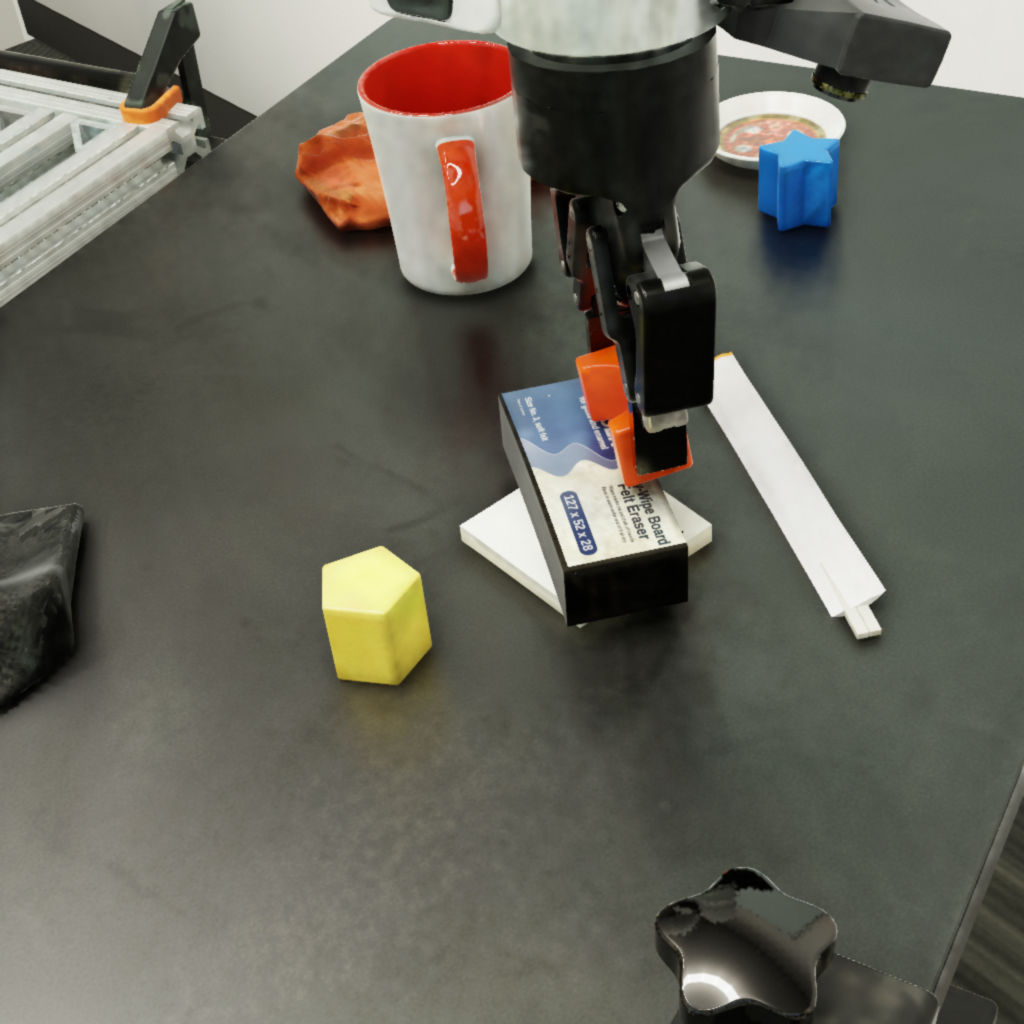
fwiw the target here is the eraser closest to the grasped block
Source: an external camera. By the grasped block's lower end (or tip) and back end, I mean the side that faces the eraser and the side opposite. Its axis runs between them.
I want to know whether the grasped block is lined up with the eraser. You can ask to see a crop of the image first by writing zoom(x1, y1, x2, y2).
zoom(400, 170, 960, 730)
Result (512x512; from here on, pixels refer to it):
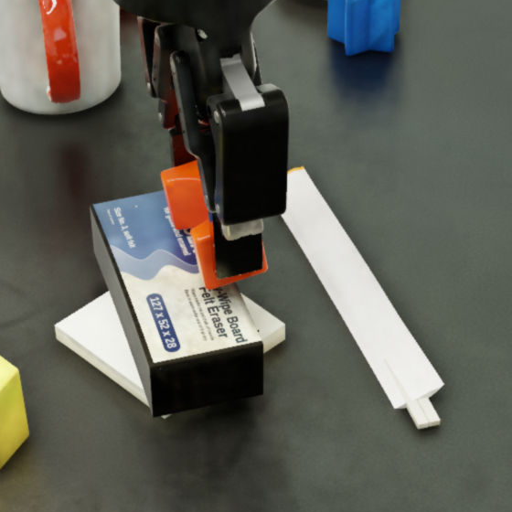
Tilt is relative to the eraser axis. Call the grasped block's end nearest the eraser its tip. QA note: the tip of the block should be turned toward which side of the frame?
Left
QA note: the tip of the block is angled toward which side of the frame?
Right
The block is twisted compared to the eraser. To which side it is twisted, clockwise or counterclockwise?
Counterclockwise
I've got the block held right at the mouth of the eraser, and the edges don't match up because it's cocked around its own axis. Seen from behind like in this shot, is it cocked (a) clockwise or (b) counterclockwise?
b
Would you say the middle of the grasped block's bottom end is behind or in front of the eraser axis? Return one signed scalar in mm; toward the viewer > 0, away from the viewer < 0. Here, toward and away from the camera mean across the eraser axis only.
-9.1
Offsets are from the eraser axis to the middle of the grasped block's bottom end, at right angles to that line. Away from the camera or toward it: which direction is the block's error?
Away from the camera.
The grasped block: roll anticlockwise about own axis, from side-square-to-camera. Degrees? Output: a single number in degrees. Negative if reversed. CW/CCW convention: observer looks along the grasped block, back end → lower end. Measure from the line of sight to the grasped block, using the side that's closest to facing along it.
9.8
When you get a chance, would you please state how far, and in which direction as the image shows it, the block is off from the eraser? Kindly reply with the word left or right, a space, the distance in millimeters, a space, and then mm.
right 21.8 mm
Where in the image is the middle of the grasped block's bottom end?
(218, 245)
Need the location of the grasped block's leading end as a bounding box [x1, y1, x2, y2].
[171, 201, 269, 292]
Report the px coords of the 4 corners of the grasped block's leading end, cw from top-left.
(171, 220), (228, 201), (269, 272), (207, 292)
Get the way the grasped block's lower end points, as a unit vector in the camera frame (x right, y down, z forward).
[0.22, 0.75, 0.62]
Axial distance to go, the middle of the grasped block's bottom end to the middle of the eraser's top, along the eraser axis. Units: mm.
5.4 mm
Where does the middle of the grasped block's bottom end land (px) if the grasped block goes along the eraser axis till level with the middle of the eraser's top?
(218, 254)
